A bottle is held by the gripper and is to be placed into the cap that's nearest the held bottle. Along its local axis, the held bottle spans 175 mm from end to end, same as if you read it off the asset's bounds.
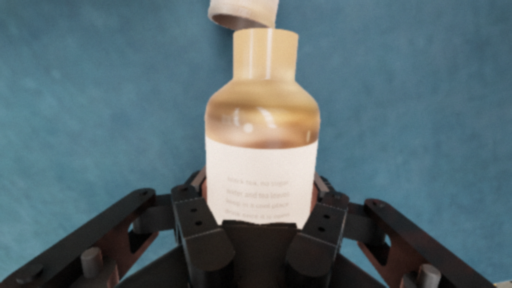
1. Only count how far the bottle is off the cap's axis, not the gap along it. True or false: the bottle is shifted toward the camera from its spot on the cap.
True

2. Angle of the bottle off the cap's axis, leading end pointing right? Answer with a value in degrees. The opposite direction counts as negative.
-9
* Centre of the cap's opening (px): (241, 25)
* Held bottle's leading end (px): (265, 35)
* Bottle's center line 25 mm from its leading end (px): (263, 84)
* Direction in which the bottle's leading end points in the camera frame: [0.04, -0.95, -0.30]
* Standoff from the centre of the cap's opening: 7.4 mm
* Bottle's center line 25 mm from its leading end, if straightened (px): (256, 84)
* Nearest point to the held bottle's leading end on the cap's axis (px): (239, 38)
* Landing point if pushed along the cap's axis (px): (268, 20)
